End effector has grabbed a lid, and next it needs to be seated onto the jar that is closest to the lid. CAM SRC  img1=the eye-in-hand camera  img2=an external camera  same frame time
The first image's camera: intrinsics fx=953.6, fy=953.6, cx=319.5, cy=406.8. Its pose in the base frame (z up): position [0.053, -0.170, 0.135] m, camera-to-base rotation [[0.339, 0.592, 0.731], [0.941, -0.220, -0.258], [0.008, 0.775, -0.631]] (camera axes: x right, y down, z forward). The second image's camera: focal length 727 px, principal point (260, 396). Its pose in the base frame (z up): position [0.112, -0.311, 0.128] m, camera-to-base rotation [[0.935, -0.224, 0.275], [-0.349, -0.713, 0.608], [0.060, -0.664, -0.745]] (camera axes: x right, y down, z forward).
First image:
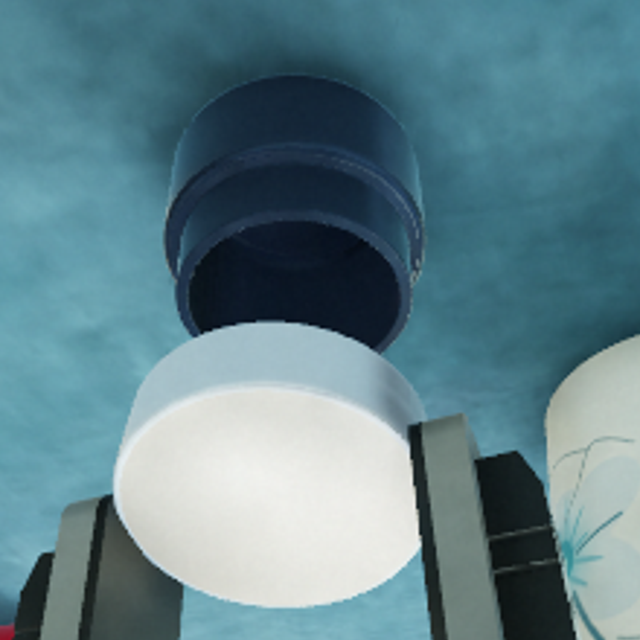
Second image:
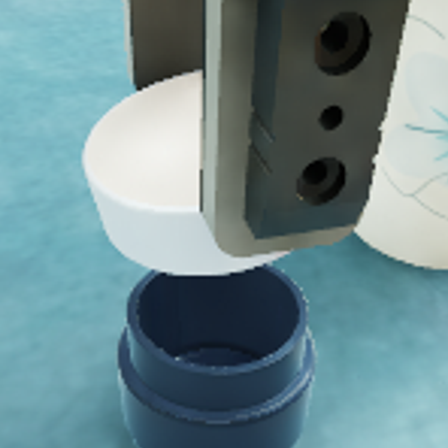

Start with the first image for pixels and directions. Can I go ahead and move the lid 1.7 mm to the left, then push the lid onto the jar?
No. That move goes the wrong way. Swing the lid's rear end 3.1° to the right and 10.4° further from the camera, pivoting on its leading end. Shift the lid 1.7 mm to the right. Then guide it straight on.
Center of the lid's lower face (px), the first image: (279, 443)
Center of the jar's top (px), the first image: (294, 303)
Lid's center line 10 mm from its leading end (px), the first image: (274, 497)
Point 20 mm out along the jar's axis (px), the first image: (293, 405)
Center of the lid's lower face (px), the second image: (220, 195)
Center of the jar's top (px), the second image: (218, 307)
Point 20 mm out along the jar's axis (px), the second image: (220, 222)
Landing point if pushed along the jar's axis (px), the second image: (217, 313)
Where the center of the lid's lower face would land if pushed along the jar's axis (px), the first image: (283, 303)
